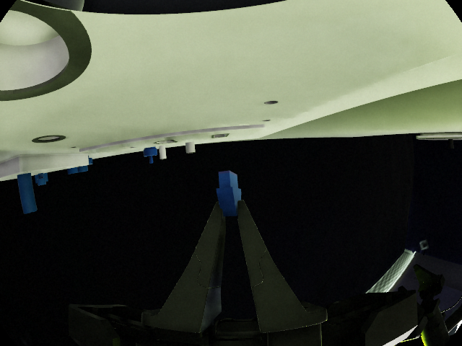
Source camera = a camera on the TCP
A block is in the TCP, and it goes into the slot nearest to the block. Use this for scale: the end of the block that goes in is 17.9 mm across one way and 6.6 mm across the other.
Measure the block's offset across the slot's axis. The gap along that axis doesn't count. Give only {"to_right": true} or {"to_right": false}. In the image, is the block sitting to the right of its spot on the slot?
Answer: {"to_right": true}
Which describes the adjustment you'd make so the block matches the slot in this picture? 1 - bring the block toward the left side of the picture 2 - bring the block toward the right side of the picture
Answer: 1
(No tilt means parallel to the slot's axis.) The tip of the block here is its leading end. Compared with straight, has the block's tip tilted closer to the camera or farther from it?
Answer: Farther from the camera.
